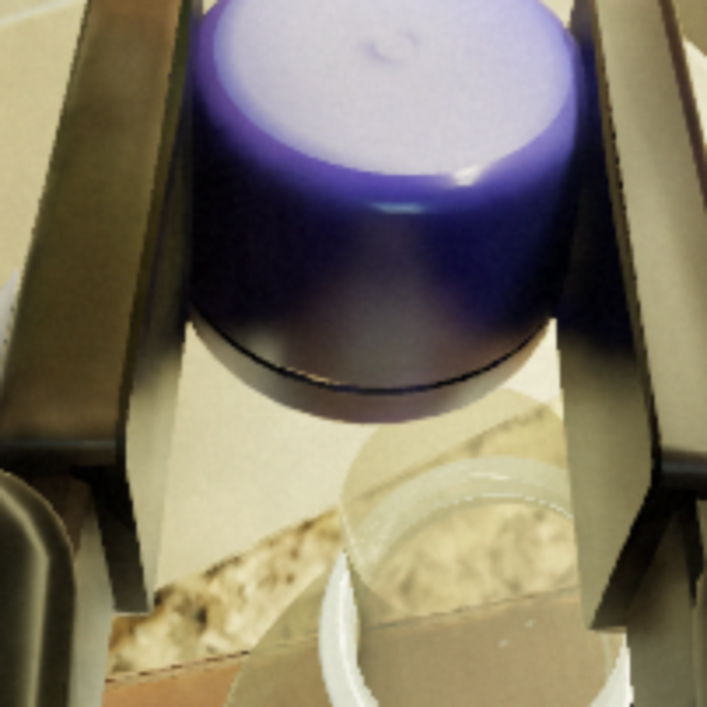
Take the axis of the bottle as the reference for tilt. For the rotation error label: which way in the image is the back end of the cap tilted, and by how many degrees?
Right, 14°

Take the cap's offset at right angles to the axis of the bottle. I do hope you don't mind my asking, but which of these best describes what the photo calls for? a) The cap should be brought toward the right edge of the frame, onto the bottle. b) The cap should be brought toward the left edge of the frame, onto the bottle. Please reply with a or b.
a

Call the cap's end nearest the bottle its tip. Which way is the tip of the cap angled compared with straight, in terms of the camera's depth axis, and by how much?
Away from the camera, 5°

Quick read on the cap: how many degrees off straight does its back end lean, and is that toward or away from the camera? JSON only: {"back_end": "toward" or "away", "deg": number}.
{"back_end": "toward", "deg": 5}
